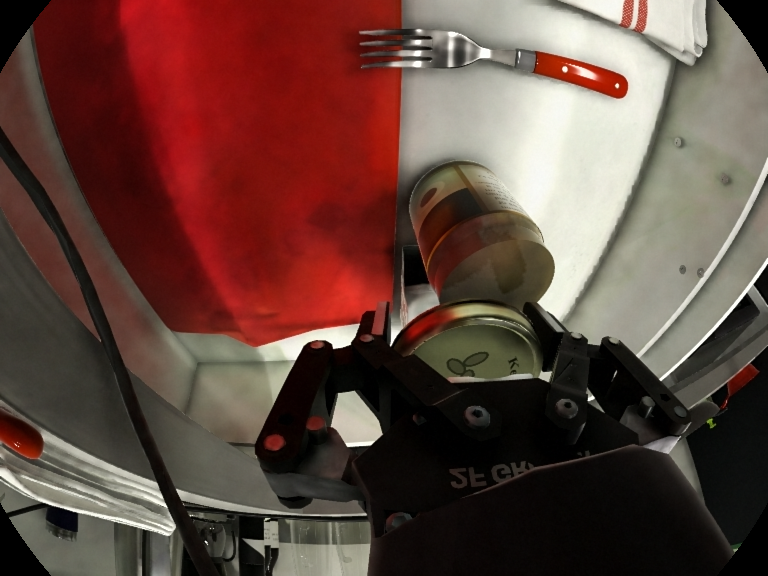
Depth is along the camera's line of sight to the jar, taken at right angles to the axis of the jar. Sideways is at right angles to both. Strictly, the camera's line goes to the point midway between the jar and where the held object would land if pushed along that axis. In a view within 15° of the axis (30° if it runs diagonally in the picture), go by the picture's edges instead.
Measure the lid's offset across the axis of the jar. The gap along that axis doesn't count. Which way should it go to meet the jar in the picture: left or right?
Right
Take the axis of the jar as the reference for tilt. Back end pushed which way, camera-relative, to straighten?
Away from the camera.
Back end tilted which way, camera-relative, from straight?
Toward the camera.
